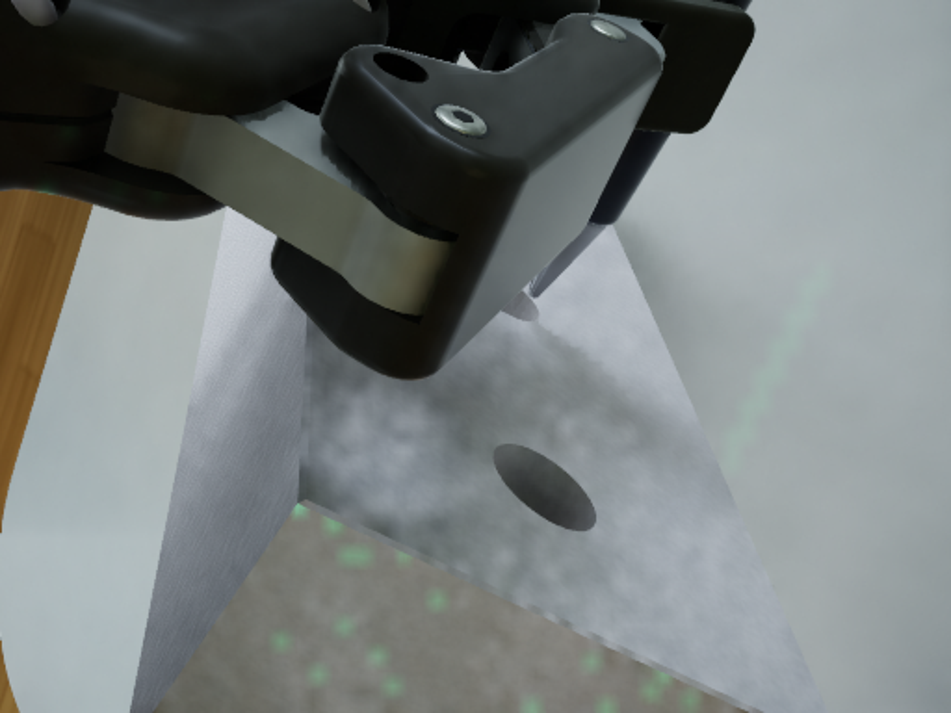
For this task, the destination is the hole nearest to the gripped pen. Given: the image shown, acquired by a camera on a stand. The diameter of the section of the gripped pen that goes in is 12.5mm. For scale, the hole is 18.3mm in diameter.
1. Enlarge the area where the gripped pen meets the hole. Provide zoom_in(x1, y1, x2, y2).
zoom_in(410, 230, 630, 450)
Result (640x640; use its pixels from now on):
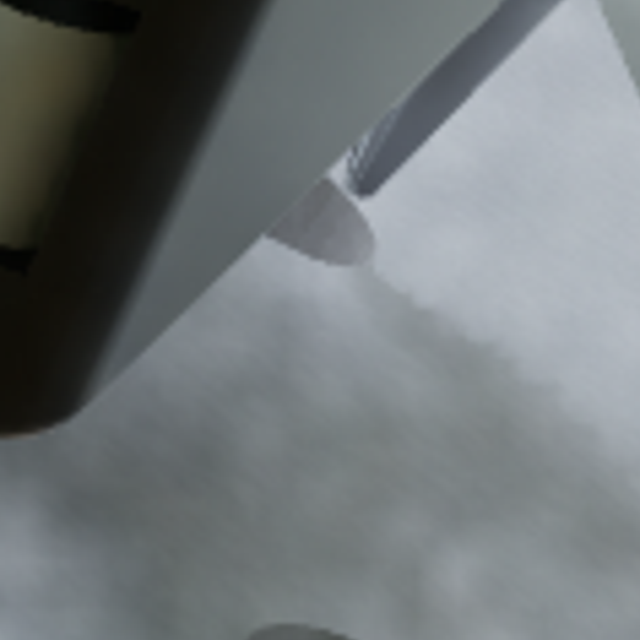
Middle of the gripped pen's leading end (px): (355, 192)
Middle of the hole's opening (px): (260, 176)
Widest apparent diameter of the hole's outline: 282 px
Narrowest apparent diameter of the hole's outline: 90 px
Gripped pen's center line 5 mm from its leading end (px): (393, 128)
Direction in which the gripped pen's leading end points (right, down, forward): [-0.45, 0.77, 0.45]
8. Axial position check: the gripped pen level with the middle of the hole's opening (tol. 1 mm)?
No
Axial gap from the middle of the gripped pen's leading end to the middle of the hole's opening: 4.2 mm
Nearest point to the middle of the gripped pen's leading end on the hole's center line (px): (296, 125)
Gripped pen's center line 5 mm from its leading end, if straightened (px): (400, 130)
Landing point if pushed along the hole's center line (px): (318, 243)
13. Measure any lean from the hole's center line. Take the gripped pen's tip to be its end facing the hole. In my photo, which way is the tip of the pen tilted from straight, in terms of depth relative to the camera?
Away from the camera
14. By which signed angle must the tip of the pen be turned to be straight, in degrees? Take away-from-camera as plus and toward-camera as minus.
-6°
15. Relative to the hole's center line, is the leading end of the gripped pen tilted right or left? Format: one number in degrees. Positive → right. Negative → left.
5
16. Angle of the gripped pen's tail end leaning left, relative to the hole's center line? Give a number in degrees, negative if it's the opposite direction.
5
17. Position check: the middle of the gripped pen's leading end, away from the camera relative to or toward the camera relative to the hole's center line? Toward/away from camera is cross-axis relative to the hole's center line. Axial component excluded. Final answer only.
Toward
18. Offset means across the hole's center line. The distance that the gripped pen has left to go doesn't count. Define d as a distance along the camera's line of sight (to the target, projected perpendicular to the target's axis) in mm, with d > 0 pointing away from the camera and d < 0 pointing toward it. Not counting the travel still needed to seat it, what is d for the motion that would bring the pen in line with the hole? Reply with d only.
4.0
